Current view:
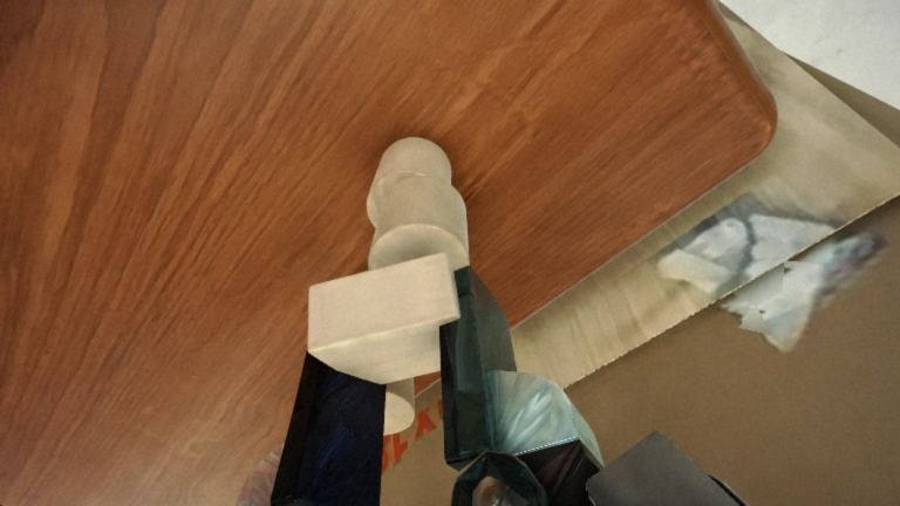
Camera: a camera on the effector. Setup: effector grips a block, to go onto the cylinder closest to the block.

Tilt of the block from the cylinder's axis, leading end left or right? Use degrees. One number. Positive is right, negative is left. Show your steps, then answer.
Leading end at [398, 297]
10 mm back along its center line: [402, 337]
If it were straight, that would be at [392, 329]
The difference has a component of 10.7 px right
At about 4.65 px/mm, that's 10.7 / 4.65 = 2.3 mm
Its tail end leans asin(2.3 / 10) = 13° that way, so its leading end points left
Answer: -13
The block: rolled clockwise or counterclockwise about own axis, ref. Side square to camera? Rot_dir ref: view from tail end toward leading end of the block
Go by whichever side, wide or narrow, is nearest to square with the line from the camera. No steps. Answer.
Counterclockwise
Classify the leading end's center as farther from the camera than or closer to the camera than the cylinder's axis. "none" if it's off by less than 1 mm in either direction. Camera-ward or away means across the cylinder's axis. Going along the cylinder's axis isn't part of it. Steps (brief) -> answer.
Leading end at [398, 297], cylinder at [419, 269]
Gap along the axis ≈ 18.3 mm
Pushed straight on, it lands at [405, 251]
Its miss has a component of 15.6 px closer to the camera
Scale that way ≈ 2.88 px/mm
Offset = 15.6 / 2.88 = 5.4 mm
Answer: Closer
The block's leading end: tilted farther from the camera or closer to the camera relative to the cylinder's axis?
Closer
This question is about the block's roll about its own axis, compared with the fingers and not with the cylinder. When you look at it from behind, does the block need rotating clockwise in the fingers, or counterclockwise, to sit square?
counterclockwise
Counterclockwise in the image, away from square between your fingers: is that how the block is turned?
No
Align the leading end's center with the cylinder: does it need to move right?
Yes
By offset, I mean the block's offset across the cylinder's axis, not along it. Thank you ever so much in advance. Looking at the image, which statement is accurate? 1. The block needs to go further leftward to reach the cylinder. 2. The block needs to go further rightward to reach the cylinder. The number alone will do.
2
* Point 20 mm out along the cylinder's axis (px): [412, 321]
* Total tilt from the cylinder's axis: 23°
